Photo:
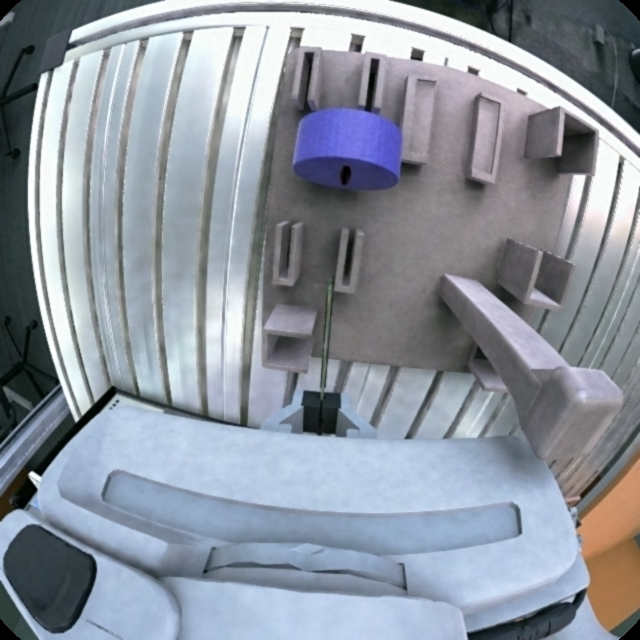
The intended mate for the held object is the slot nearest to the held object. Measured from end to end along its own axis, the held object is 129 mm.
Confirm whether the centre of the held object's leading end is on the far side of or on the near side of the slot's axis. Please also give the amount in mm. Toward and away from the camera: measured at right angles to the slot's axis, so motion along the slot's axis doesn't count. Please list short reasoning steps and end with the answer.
Leading end at (330, 284), slot at (345, 176)
Gap along the axis ≈ 55.0 mm
Pushed straight in, it lands at (344, 177)
Its miss has a component of 1.0 px to the far side
Scale that way ≈ 0.56 px/mm
Offset = 1.0 / 0.56 = 1.8 mm
So: far side, 1.8 mm
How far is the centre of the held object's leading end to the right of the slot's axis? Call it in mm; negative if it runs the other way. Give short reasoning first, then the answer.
Leading end at (330, 284), slot at (345, 176)
Gap along the axis ≈ 55.0 mm
Pushed straight in, it lands at (344, 177)
Its miss has a component of 0.9 px left
Scale that way ≈ 2.03 px/mm
Offset = 0.9 / 2.03 = 0.4 mm
So: -0.4
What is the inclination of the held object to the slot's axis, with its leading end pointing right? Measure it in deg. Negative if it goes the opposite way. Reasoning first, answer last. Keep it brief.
Leading end at (330, 284)
50 mm back along its center line: (323, 372)
If it were straight, that would be at (317, 379)
The difference has a component of 5.2 px right
At about 1.84 px/mm, that's 5.2 / 1.84 = 2.8 mm
Its tail end leans asin(2.8 / 50) = 3° that way, so its leading end points left
So: -3
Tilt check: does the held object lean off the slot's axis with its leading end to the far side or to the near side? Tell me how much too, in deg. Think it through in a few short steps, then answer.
If it were straight, the held object would be seen about 94° from end-on
It's seen about 104° from end-on
Its tail end leans 104 - 94 = 10° to the far side, so its leading end points to the near side
So: near side, 10 degrees
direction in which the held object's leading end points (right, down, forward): [0.06, -0.93, -0.36]
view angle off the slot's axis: 73 degrees
